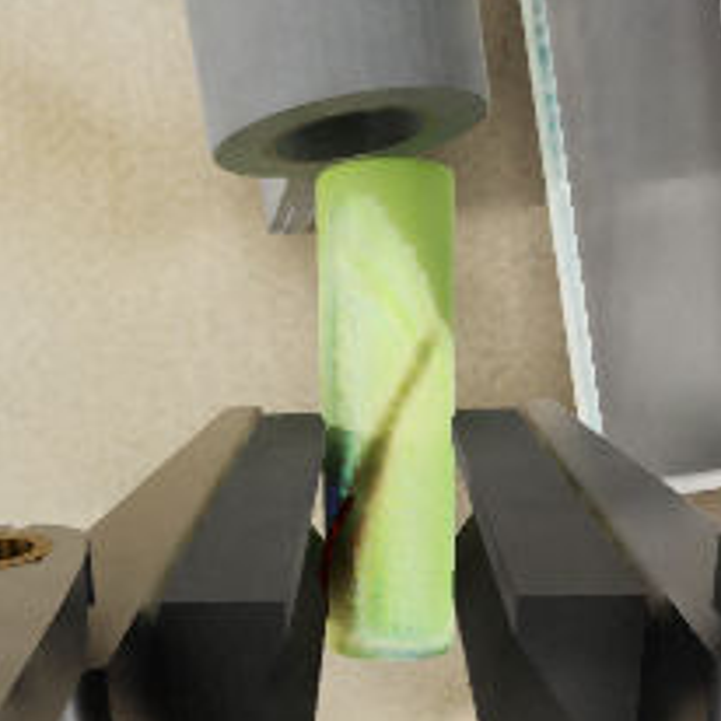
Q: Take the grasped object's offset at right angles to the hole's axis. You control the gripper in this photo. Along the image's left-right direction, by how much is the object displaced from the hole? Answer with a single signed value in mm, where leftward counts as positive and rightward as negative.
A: -3 mm
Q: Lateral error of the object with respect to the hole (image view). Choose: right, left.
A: Right
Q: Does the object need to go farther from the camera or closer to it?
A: Closer to the camera, by 5 mm.
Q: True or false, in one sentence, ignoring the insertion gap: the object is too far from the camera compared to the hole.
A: True, it is too far from the camera.
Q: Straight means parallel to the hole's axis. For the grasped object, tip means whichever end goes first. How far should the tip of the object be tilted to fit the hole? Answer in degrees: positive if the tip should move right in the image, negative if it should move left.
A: -8°
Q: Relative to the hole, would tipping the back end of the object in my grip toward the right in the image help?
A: Yes
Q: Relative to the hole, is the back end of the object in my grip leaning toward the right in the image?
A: No
